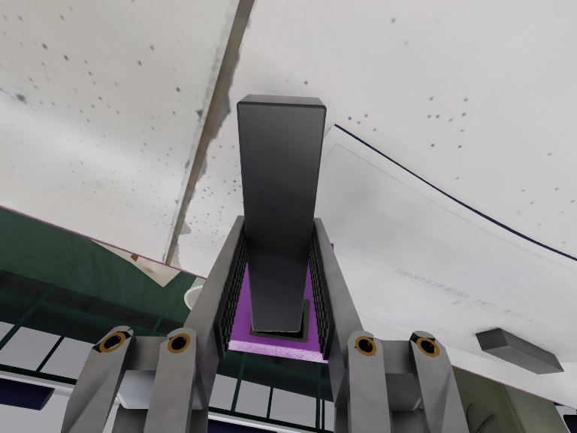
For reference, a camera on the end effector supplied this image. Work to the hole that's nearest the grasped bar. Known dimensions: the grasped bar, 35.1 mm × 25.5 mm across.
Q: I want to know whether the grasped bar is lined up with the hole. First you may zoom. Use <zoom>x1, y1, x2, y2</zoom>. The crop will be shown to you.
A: <zoom>140, 140, 380, 380</zoom>
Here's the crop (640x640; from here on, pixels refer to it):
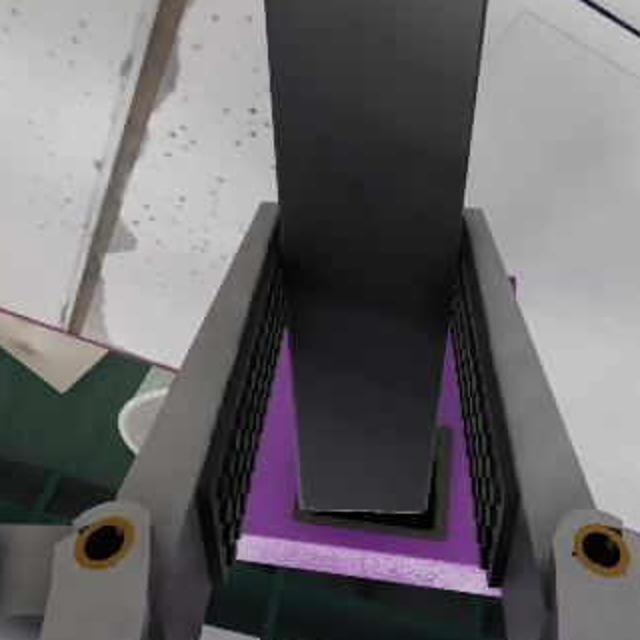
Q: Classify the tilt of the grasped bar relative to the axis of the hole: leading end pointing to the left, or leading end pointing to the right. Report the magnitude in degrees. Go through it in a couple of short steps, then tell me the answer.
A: Leading end at (365, 471)
50 mm back along its center line: (368, 348)
If it were straight, that would be at (363, 385)
The difference has a component of 5.0 px to the right
At about 4.17 px/mm, that's 5.0 / 4.17 = 1.2 mm
Its back end leans asin(1.2 / 50) = 1° that way, so its leading end points to the left
Answer: Left, 1°
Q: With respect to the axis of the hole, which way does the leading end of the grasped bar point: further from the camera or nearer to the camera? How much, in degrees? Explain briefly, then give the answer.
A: Leading end at (365, 471)
50 mm back along its center line: (368, 348)
If it were straight, that would be at (363, 385)
The difference has a component of 40.4 px further from the camera
At about 3.73 px/mm, that's 40.4 / 3.73 = 10.8 mm
Its back end leans asin(10.8 / 50) = 12° that way, so its leading end points nearer to the camera
Answer: Nearer, 12°
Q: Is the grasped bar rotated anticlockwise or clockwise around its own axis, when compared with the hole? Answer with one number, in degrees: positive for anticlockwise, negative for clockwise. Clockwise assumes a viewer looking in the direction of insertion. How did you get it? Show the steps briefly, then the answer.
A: Across its leading end, its midline runs from (304, 469) to (425, 473)
Matched to the hole, that would run from (305, 463) to (425, 478)
So it's rolled about 6° anticlockwise
Answer: 6
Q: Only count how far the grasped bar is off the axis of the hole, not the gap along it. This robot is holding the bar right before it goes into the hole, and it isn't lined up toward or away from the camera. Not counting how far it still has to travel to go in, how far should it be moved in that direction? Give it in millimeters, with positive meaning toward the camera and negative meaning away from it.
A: -7.0 mm
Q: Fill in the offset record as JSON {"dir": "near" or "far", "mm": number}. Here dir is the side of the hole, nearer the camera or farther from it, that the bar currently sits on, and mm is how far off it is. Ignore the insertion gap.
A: {"dir": "near", "mm": 7.0}
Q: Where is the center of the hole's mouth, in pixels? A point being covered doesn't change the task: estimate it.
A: (376, 471)
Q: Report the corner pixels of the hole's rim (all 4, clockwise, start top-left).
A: (323, 418), (442, 433), (435, 531), (304, 513)
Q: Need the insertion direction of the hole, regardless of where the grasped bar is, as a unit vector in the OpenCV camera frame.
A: [-0.03, 0.70, 0.72]
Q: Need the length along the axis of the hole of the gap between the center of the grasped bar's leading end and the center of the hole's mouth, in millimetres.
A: 18.2 mm
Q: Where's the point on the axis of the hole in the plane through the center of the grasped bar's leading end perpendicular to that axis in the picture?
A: (376, 447)
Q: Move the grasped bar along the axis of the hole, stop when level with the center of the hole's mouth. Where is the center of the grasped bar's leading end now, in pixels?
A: (365, 494)
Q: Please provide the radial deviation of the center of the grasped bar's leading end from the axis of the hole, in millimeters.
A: 7.8 mm
